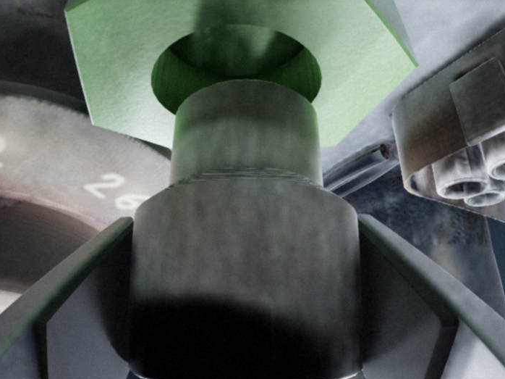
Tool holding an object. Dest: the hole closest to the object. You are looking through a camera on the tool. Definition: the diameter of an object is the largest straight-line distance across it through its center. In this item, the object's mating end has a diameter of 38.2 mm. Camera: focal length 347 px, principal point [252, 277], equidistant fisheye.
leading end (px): [246, 122]
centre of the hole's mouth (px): [236, 86]
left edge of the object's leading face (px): [176, 123]
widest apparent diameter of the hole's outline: 171 px
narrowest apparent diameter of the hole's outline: 104 px
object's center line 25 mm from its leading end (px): [245, 207]
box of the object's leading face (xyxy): [175, 76, 316, 154]
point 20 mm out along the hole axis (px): [236, 153]
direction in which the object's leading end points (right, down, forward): [0.00, -0.99, 0.14]
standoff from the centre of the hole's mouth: 4.9 mm
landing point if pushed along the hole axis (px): [246, 107]
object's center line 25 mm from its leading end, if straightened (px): [247, 207]
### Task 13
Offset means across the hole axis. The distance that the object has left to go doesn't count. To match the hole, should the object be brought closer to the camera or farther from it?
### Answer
Closer
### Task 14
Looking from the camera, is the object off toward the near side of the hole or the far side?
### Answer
Far side
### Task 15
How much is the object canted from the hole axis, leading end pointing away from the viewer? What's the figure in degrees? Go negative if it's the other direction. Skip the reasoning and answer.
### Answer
0
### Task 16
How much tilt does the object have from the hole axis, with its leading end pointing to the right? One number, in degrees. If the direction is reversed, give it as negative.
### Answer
1
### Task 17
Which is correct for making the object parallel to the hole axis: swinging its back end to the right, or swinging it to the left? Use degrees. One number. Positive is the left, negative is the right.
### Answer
-1
